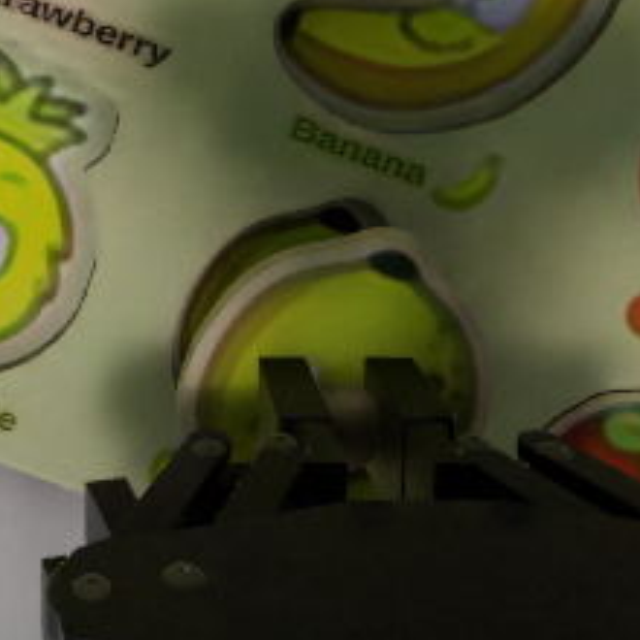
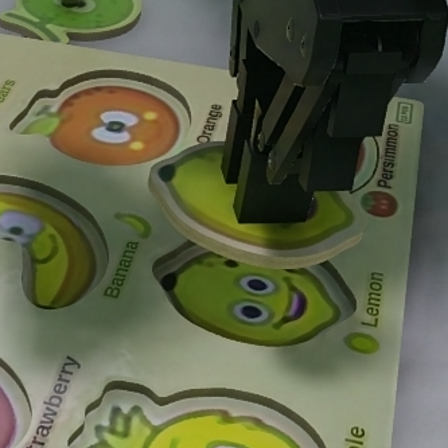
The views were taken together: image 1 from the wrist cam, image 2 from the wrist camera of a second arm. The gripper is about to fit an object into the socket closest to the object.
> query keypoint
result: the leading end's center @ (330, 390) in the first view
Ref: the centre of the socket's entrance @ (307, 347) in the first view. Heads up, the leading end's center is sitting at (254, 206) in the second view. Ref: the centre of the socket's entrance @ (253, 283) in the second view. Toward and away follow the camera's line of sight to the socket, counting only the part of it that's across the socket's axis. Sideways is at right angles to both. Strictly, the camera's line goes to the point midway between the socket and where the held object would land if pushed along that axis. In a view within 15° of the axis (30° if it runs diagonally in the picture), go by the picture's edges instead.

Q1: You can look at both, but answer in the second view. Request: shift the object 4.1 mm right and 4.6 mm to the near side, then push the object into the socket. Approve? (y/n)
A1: No. That move goes the wrong way. Swing the object's back end 5° left, pivoting on its leading end. Shift the object 4.1 mm right and 4.6 mm to the far side. Then guide it straight in.
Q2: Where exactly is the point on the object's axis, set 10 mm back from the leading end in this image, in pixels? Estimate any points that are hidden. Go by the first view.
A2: (344, 423)
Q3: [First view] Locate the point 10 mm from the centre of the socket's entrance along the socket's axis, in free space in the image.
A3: (319, 369)
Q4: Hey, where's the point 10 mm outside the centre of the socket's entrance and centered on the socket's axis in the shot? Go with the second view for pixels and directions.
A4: (259, 257)
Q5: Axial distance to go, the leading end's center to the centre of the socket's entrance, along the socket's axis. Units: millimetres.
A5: 30.6 mm
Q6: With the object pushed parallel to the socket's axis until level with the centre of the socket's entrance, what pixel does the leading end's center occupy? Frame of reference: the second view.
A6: (237, 291)
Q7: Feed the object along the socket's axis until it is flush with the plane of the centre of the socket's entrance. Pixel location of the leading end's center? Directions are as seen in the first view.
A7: (292, 319)
